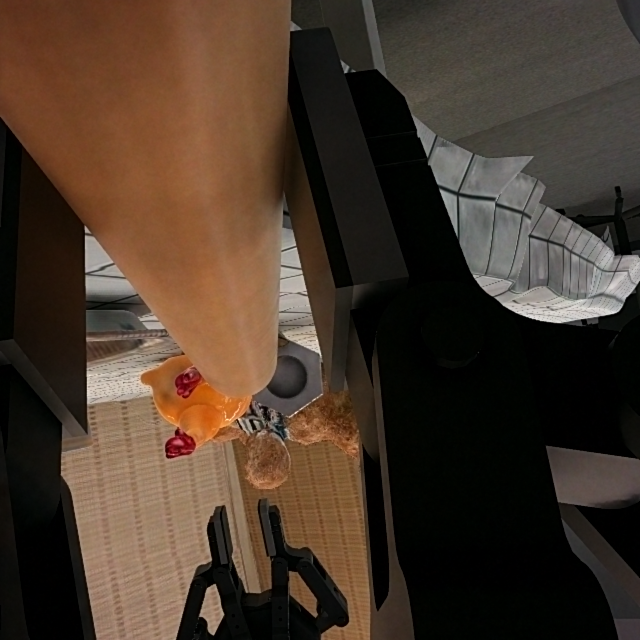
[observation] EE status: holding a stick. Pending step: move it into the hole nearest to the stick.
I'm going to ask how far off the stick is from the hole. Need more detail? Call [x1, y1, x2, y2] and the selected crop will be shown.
[130, 270, 330, 470]
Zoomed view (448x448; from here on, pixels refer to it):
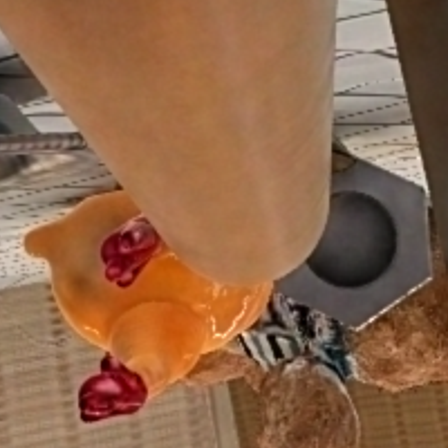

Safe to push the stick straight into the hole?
Not yet. Swing the stick's rear end 5 degrees left and 6 degrees down in the image, pivoting on its leading end. Then push it straight in.
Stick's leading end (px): (243, 201)
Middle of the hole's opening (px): (348, 239)
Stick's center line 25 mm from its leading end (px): (235, 175)
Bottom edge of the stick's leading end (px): (242, 287)
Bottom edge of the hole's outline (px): (348, 288)
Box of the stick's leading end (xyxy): [158, 118, 329, 287]
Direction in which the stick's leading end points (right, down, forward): [-0.07, 0.21, 0.98]
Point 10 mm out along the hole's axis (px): (346, 238)

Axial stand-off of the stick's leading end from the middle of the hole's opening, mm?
Hard to tell when looking along the axis: roughly 220 to 270 mm. A side view would settle it.
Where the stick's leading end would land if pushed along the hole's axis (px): (349, 238)
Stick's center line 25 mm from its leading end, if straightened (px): (219, 193)
